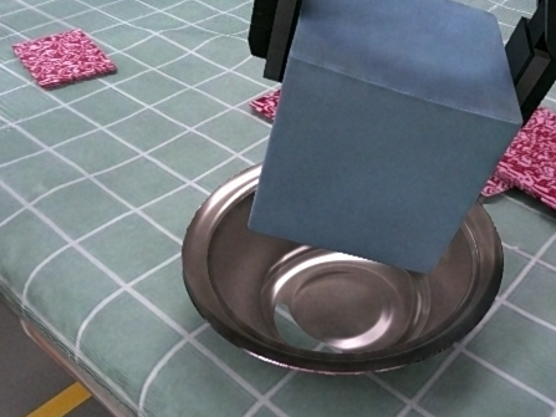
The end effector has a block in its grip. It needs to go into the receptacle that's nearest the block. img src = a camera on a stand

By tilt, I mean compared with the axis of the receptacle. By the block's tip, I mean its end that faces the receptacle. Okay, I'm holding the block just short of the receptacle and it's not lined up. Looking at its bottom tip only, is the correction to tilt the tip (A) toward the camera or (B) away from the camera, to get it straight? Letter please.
A
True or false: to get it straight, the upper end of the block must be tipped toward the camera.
False
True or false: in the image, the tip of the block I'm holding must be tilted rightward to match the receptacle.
True
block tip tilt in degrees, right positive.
-16
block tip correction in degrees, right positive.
16
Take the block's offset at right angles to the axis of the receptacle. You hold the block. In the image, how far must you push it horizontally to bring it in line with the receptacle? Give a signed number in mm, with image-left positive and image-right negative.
+1.8 mm
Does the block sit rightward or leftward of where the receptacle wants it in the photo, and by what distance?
Rightward, 1.8 mm
